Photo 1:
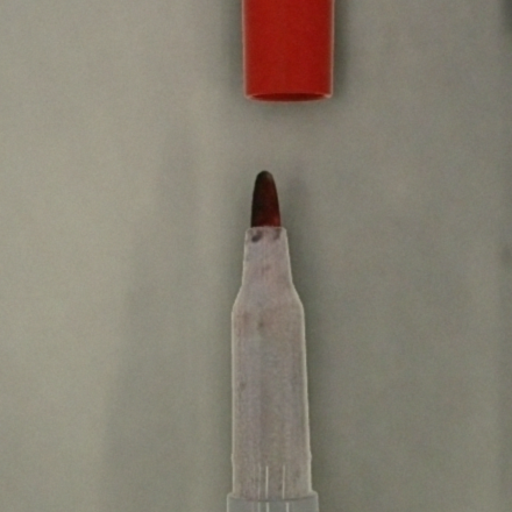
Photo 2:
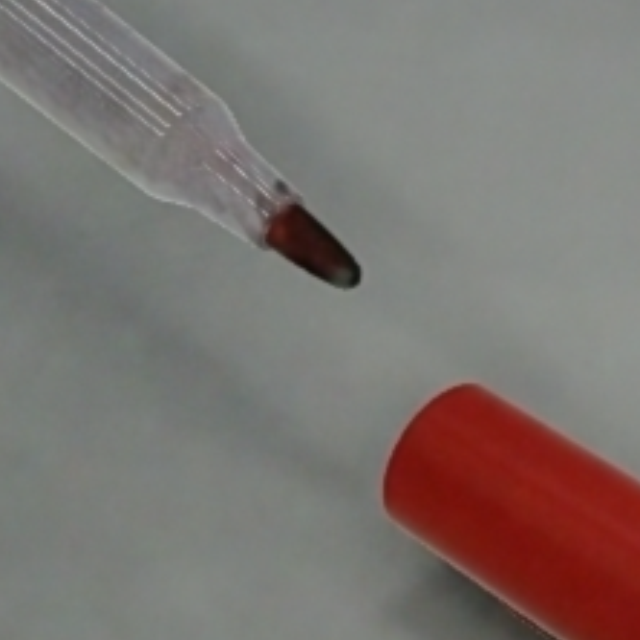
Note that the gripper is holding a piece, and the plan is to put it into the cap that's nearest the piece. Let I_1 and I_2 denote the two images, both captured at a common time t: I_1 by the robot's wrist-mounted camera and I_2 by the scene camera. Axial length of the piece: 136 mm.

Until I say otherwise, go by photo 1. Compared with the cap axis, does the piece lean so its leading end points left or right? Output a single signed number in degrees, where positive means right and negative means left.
-1
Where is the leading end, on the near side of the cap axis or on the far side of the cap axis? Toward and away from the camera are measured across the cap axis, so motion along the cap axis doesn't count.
near side
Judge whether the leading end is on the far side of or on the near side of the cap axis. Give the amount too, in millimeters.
8 mm to the near side
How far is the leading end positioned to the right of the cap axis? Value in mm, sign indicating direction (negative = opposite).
-3
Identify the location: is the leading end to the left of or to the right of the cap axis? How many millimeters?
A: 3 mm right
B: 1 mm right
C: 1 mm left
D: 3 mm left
D
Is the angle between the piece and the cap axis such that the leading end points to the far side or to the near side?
far side
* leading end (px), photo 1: [264, 171]
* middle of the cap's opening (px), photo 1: [288, 97]
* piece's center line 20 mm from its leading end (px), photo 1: [268, 344]
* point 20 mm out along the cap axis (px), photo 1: [288, 257]
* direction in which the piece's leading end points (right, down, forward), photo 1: [-0.02, -0.99, 0.13]
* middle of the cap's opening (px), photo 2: [437, 453]
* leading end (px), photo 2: [357, 283]
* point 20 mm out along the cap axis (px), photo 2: [230, 320]
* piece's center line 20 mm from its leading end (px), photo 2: [146, 116]
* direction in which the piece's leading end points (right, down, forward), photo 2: [0.70, 0.61, -0.37]
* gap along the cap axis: 9 mm
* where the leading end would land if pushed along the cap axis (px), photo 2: [458, 345]
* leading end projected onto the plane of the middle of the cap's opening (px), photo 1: [263, 89]
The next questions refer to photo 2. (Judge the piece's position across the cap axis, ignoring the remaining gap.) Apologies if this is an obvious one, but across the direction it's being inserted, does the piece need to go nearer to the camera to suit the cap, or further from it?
further
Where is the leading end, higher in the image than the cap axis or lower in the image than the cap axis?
higher
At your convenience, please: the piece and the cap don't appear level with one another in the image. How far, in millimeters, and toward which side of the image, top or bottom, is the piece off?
Toward the top, 7 mm
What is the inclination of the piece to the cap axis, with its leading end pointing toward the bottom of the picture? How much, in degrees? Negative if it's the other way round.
6
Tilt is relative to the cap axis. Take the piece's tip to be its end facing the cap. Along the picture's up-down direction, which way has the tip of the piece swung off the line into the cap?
Downward
